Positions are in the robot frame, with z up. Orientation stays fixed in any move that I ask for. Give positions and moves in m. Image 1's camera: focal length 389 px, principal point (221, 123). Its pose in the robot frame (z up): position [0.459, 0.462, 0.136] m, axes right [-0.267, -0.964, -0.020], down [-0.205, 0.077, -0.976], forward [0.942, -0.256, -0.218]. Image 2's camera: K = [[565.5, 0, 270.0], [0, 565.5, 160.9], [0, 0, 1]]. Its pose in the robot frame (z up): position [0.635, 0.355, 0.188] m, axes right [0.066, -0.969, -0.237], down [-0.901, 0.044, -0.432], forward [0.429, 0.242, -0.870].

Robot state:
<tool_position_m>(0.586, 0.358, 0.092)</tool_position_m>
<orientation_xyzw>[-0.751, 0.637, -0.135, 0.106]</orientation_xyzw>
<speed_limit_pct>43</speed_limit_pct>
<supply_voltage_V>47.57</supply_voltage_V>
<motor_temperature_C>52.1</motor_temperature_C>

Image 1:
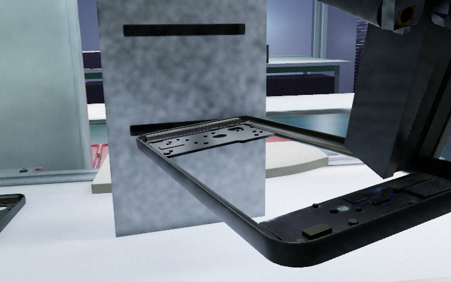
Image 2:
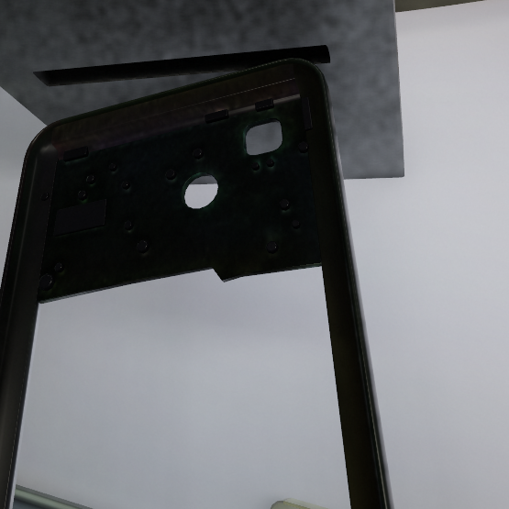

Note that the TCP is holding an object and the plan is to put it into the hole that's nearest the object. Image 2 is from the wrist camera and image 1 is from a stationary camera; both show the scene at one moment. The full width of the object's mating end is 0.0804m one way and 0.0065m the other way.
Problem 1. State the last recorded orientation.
[-0.751, 0.637, -0.135, 0.106]
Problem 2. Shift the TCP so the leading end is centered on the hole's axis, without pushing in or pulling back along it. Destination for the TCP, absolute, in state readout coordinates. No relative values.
(0.586, 0.358, 0.092)
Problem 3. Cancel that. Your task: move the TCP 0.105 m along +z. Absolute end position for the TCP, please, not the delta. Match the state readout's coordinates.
(0.586, 0.358, 0.197)
